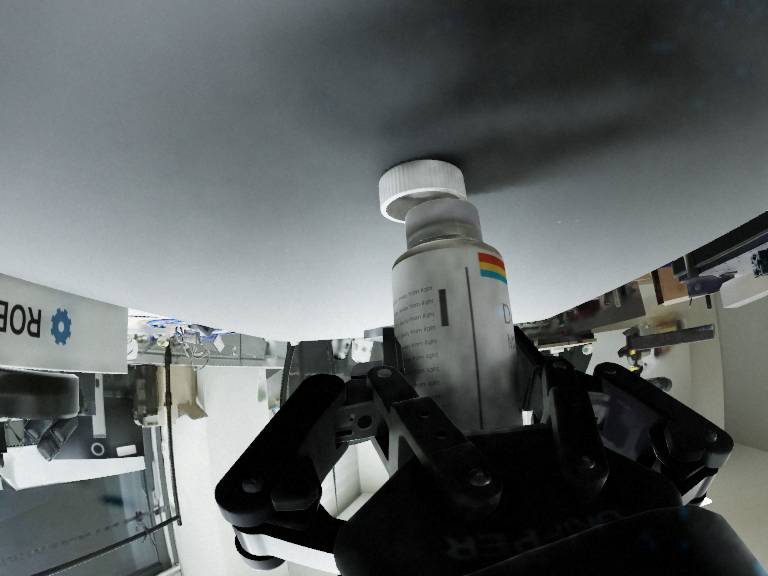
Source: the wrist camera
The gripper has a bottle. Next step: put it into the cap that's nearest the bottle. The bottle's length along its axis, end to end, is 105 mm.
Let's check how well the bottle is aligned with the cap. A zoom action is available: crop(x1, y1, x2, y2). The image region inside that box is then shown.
crop(260, 160, 580, 480)
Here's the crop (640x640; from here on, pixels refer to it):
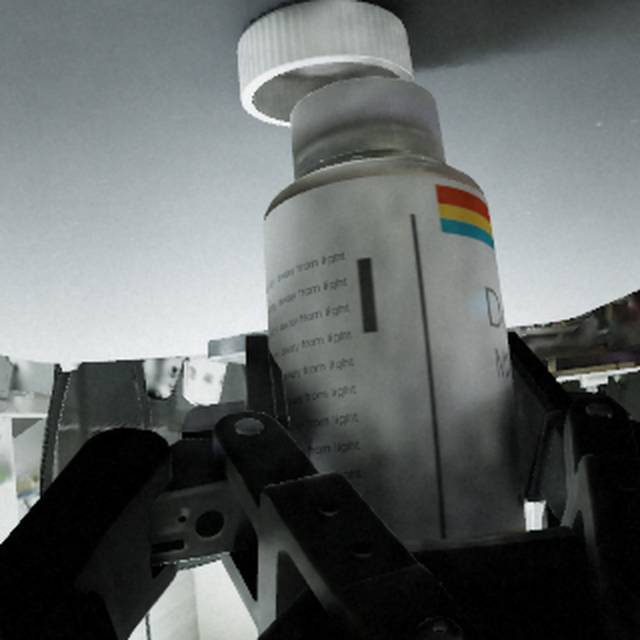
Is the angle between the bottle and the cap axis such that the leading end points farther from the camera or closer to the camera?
farther
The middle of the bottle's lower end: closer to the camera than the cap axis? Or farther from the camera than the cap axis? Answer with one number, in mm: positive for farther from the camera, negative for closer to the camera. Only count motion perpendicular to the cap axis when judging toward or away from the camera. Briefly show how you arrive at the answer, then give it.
Leading end at (363, 116), cap at (328, 95)
Gap along the axis ≈ 3.2 mm
Pushed straight in, it lands at (362, 103)
Its miss has a component of 12.0 px farther from the camera
Scale that way ≈ 1.68 px/mm
Offset = 12.0 / 1.68 = 7.1 mm
Final answer: 7.1
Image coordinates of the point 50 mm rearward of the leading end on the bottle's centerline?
(386, 324)
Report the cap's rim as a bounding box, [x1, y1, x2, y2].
[251, 61, 404, 124]
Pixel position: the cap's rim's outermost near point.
(322, 62)
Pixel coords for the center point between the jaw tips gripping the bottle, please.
(379, 367)
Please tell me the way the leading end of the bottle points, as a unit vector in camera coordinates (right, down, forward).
[-0.04, -0.94, 0.33]
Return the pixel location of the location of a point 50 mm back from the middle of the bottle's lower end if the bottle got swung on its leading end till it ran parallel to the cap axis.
(386, 328)
